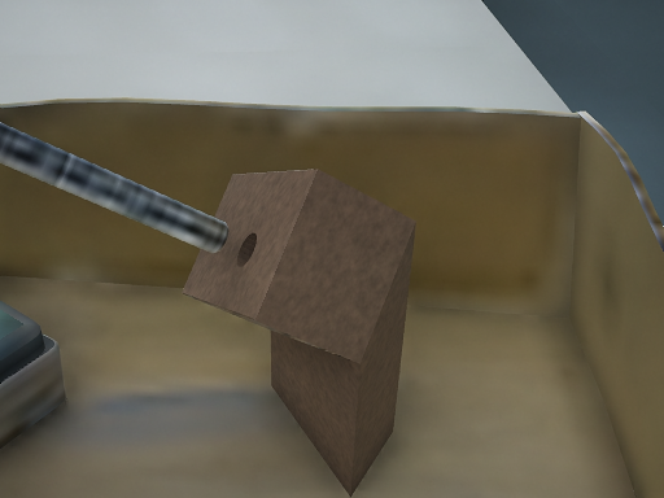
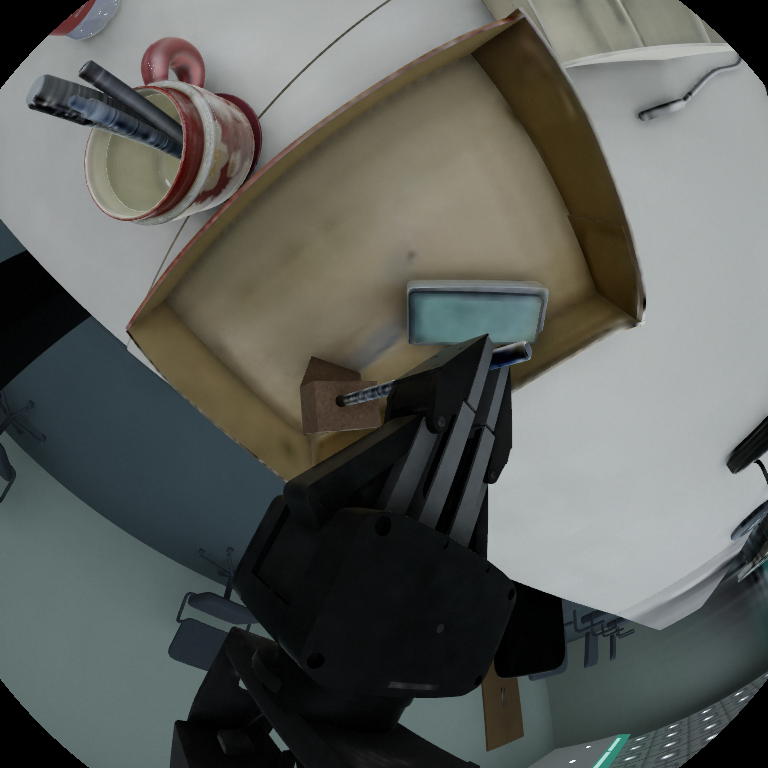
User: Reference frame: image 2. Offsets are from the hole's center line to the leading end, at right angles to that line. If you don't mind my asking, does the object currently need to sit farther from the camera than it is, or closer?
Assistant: closer

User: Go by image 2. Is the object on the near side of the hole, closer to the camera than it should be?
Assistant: No

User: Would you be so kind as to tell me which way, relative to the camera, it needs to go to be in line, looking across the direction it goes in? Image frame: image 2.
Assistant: Toward the camera

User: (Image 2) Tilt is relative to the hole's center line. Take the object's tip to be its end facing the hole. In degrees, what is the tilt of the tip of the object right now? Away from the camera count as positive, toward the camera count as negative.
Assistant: -4°
